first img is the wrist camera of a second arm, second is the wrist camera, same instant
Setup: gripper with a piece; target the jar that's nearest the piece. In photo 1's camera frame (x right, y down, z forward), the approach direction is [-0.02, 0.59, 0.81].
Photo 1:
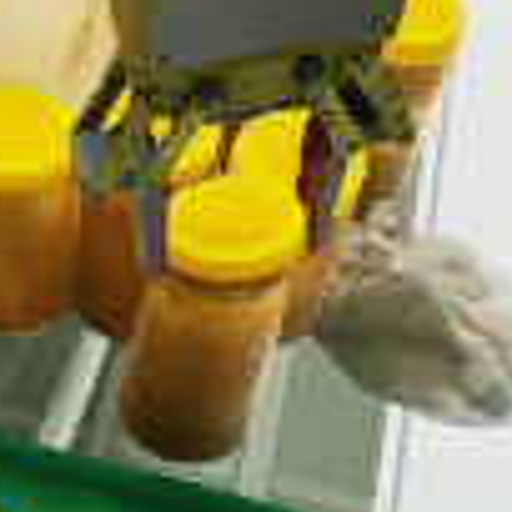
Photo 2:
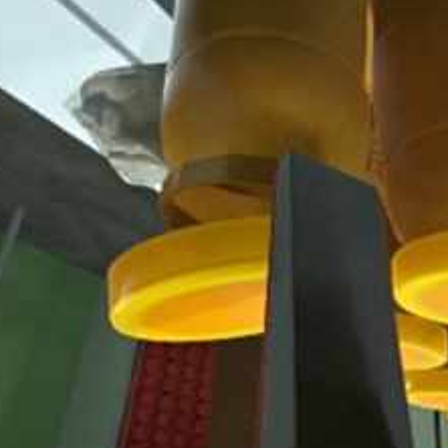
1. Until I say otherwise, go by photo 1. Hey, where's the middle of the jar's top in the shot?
(228, 247)
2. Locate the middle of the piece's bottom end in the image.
(231, 237)
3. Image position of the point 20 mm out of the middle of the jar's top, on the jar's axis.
(237, 213)
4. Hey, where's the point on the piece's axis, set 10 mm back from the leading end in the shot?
(231, 217)
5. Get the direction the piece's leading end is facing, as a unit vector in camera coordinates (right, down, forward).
[0.13, 0.74, 0.66]
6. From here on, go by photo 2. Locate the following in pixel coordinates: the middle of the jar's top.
(255, 227)
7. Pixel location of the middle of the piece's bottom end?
(234, 265)
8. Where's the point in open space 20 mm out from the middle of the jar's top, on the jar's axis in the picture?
(245, 304)
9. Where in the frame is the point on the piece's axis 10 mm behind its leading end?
(239, 307)
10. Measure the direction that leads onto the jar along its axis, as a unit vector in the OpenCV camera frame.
[0.12, -0.83, 0.54]
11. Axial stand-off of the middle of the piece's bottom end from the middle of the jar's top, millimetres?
13 mm
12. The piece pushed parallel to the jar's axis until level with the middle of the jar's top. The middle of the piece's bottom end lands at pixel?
(241, 216)
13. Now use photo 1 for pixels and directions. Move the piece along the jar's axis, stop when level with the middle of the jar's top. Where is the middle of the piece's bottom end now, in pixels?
(225, 258)
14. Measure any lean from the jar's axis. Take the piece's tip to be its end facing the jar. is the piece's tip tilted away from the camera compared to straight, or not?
no
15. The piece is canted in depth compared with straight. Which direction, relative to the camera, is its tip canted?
Toward the camera
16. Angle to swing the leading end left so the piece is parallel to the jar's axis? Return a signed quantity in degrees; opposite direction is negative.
12
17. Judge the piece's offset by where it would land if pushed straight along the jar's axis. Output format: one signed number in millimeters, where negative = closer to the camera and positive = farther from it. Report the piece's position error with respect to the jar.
-7
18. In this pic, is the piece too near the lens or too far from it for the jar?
Too near
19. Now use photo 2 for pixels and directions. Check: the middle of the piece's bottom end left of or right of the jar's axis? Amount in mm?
left, 4 mm
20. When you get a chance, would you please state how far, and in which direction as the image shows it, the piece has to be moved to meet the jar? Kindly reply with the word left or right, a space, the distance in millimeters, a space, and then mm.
right 4 mm
